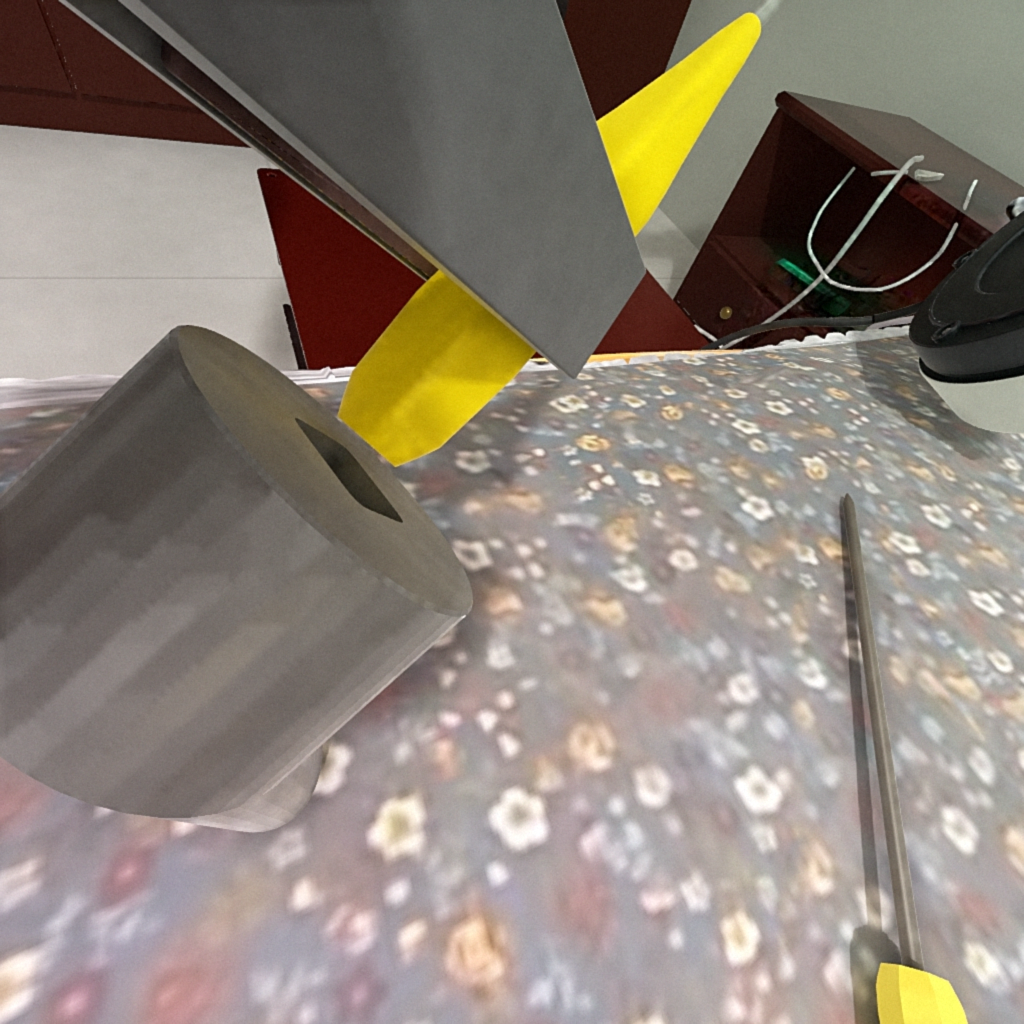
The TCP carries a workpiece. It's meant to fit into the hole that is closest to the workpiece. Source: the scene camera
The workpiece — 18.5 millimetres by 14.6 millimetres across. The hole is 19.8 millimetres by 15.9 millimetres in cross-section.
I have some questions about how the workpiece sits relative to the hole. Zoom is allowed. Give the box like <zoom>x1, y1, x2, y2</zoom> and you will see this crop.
<zoom>200, 250, 520, 570</zoom>
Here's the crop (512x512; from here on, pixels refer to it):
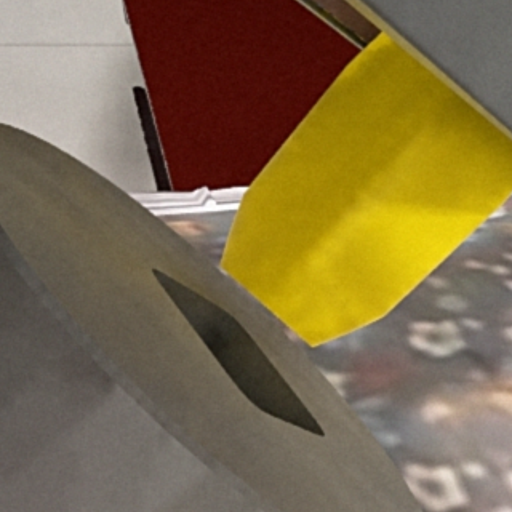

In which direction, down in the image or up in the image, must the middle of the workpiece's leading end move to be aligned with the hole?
Down

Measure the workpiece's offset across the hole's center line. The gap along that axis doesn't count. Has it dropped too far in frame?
No

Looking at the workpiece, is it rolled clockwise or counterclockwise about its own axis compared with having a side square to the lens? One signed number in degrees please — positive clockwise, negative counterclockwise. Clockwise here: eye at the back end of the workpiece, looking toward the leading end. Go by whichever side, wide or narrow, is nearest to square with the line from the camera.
-35

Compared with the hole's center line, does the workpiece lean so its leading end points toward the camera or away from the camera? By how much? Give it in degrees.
Toward, 9°

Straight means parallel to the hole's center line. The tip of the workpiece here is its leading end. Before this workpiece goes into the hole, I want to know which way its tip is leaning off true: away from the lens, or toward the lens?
Toward the lens

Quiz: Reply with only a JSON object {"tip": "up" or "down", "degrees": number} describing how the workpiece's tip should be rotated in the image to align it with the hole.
{"tip": "up", "degrees": 4}

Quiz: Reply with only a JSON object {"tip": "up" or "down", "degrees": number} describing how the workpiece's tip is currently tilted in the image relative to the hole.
{"tip": "down", "degrees": 4}

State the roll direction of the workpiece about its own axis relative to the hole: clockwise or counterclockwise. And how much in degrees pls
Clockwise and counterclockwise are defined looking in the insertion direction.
Clockwise, 19°

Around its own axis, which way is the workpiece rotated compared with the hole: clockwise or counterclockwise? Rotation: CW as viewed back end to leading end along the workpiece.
Clockwise

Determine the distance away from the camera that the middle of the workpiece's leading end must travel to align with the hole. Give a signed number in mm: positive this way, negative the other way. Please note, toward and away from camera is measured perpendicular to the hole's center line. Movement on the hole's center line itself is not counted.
-0.9
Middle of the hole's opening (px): (242, 355)
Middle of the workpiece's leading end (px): (266, 306)
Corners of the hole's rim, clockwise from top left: (142, 260), (235, 316), (332, 441), (252, 407)
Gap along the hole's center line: 5.0 mm
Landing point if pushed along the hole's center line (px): (229, 340)
